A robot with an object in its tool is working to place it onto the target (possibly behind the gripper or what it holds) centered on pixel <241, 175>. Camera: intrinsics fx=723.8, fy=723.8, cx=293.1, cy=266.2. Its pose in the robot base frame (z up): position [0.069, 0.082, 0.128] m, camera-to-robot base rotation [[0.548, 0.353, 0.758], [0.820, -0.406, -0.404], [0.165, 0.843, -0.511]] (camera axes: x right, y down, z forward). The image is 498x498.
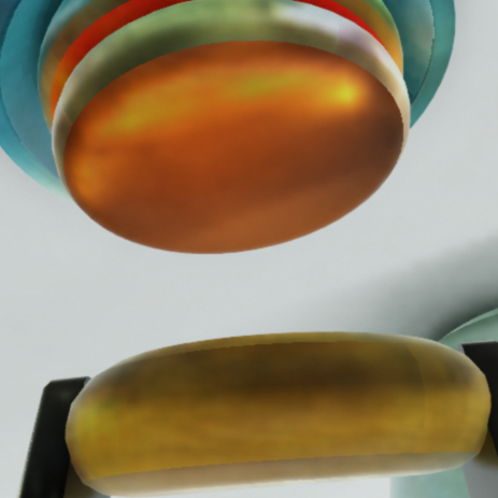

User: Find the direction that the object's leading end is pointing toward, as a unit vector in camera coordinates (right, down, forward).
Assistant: [-0.08, -0.95, 0.30]
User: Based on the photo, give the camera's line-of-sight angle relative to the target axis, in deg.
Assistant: 51.4°
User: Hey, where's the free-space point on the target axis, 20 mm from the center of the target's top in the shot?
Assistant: [255, 262]
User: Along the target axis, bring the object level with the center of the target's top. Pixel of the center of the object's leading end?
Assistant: [244, 169]
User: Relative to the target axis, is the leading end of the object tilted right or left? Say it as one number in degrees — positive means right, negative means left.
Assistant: 5.5
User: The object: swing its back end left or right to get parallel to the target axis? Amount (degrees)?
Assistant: Right, 5.5°
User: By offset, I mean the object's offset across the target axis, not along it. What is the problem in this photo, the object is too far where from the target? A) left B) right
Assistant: B
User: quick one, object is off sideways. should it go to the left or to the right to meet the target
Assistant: to the left
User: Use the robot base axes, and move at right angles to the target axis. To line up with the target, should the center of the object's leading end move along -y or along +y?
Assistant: -y
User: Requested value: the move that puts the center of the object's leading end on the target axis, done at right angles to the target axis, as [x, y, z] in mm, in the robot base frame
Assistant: [0.9, -1.6, 0.0]
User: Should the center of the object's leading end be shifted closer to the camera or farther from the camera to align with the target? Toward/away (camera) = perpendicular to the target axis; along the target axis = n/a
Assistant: Farther
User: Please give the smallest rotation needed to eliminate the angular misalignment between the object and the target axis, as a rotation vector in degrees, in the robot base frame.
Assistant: [-12, -8, 0]
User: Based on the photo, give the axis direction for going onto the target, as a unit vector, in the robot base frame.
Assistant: [0.00, 0.00, -1.00]
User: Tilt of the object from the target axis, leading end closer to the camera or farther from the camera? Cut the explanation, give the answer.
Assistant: Closer
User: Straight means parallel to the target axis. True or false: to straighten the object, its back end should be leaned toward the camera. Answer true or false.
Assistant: true
